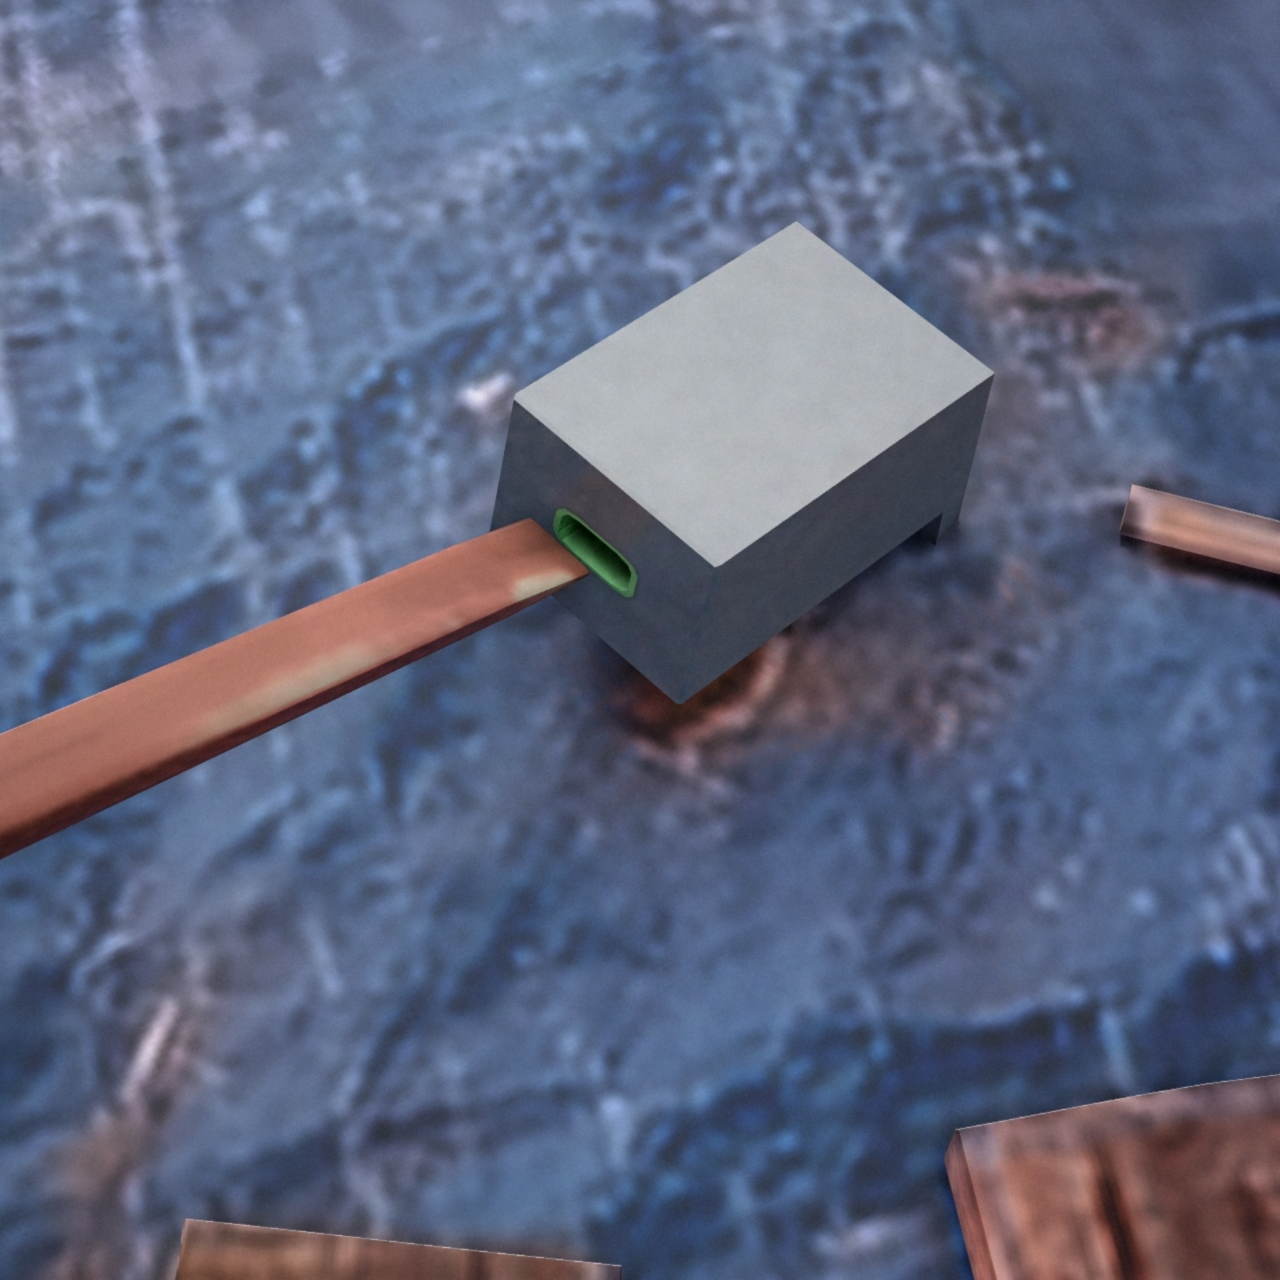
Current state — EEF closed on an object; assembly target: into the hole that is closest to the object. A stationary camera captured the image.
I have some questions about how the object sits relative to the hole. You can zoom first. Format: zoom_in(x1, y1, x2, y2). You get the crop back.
zoom_in(200, 300, 690, 790)
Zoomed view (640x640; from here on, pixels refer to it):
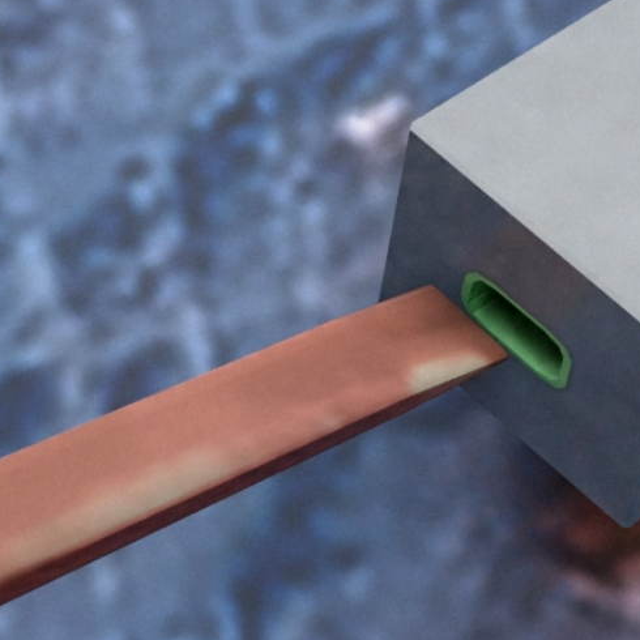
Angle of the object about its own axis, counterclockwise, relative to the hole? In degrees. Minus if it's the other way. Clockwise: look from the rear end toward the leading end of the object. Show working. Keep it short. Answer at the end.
Across its leading end, its midline runs from (430, 285) to (508, 357)
Matched to the hole, that would run from (429, 287) to (509, 356)
So it's rolled about 2° clockwise
Answer: -2
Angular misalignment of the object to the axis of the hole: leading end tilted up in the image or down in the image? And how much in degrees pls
down, 7°
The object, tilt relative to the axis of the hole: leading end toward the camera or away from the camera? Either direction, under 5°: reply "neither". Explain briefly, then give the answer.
If it were straight, the object would be seen about 57° from end-on
It's seen about 45° from end-on
Its rear end leans 57 - 45 = 12° toward the camera, so its leading end points away from the camera
Answer: away
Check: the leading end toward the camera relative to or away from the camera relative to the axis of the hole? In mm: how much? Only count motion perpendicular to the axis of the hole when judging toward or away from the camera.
away, 2.0 mm
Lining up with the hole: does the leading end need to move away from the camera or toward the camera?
toward
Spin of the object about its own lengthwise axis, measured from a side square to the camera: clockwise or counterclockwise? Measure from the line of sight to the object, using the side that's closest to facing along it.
counterclockwise
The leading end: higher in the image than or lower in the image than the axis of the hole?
higher
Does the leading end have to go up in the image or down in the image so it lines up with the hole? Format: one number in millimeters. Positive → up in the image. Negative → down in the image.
-2.9
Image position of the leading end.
(469, 321)
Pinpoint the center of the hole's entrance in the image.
(515, 329)
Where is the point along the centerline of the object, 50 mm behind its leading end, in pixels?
(65, 499)
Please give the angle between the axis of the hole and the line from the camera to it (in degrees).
57°
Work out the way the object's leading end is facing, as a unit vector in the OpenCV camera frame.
[0.63, -0.31, 0.71]
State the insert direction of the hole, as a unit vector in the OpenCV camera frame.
[0.69, -0.48, 0.54]
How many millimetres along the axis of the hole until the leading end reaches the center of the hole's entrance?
2.4 mm
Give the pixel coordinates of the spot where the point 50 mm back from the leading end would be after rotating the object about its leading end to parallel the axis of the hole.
(46, 602)
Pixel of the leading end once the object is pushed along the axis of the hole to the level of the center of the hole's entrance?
(487, 309)
